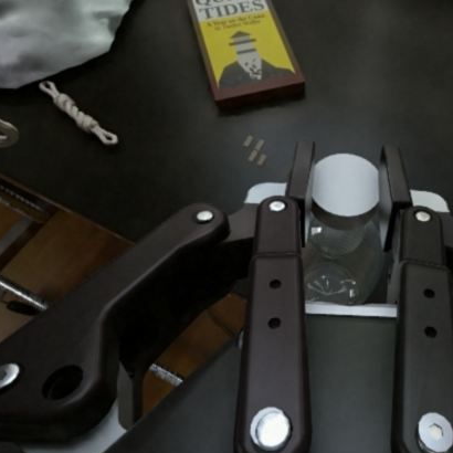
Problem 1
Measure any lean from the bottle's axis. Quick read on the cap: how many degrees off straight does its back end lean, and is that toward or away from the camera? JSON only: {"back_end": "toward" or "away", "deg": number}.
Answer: {"back_end": "away", "deg": 6.6}

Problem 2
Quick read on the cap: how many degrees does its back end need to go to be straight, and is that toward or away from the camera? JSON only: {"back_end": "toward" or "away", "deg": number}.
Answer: {"back_end": "toward", "deg": 6.6}

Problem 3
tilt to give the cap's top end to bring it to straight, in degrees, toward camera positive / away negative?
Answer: +6.6°

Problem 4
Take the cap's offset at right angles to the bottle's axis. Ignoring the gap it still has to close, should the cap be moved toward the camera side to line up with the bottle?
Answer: Yes

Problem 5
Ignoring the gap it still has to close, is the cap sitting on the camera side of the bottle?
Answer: No

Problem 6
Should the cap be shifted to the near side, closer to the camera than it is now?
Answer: Yes
